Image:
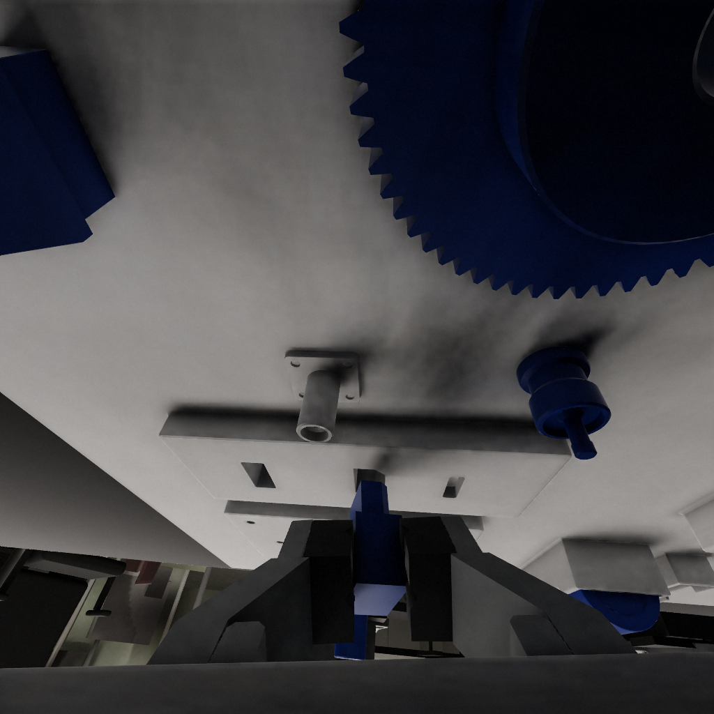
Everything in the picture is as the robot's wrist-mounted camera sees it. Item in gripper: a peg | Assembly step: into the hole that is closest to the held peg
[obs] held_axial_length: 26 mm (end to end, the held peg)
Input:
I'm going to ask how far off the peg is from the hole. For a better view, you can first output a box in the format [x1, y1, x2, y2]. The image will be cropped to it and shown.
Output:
[280, 430, 520, 670]
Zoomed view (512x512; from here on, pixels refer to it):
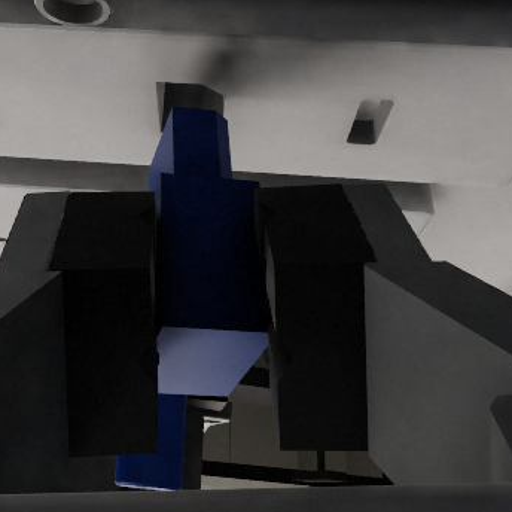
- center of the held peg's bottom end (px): (188, 141)
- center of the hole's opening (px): (191, 111)
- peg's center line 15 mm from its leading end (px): (193, 255)
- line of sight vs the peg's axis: 60°
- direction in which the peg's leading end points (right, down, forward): [-0.01, -0.62, 0.79]
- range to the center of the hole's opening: 12.0 cm
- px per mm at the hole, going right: 6.5
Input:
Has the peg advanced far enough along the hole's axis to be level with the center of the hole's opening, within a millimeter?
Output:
no
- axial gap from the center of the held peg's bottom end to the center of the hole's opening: 8 mm
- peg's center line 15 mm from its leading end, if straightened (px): (182, 262)
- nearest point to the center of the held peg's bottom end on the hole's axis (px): (188, 161)
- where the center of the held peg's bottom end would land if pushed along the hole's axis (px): (191, 90)
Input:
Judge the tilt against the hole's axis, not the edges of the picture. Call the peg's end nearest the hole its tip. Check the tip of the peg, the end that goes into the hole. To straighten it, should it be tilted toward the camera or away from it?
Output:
Toward the camera
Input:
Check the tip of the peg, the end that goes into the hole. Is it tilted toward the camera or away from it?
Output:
Away from it
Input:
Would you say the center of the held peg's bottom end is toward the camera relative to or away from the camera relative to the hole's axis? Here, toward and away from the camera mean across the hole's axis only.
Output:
toward
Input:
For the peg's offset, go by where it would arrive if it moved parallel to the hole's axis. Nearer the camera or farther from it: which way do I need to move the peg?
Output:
Farther from it.
